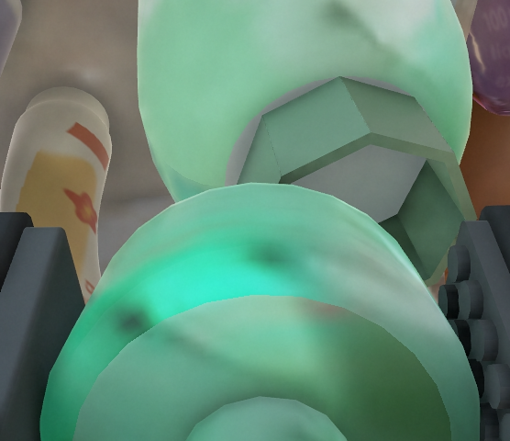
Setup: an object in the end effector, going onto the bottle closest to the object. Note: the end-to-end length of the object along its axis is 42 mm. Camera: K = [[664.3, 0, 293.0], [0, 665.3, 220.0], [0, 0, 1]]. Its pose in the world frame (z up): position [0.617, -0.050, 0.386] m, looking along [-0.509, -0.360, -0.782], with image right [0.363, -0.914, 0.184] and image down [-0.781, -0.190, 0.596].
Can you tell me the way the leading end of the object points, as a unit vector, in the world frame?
[-0.26, -0.23, -0.94]
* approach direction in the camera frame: [-0.18, -0.60, 0.78]
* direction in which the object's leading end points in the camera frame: [-0.06, -0.31, 0.95]
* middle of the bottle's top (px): (367, 234)

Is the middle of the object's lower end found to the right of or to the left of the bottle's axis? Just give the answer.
left

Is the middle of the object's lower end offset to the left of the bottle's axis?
yes

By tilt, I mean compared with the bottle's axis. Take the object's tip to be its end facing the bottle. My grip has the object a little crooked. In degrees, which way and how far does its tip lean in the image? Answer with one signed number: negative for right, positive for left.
-2°

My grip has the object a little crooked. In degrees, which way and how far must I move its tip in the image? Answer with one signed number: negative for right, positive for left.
2°
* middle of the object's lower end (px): (261, 346)

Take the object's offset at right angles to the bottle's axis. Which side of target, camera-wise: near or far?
Near.

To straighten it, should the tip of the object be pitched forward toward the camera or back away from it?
The tip should be pitched forward toward the camera.

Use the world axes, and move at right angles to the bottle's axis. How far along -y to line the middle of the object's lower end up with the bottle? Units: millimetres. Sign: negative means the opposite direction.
14.4

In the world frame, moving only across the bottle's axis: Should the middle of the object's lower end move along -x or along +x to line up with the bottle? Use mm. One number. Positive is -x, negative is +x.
-5.1
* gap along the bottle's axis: 16.0 mm

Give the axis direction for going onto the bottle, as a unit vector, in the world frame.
[0.00, 0.00, -1.00]
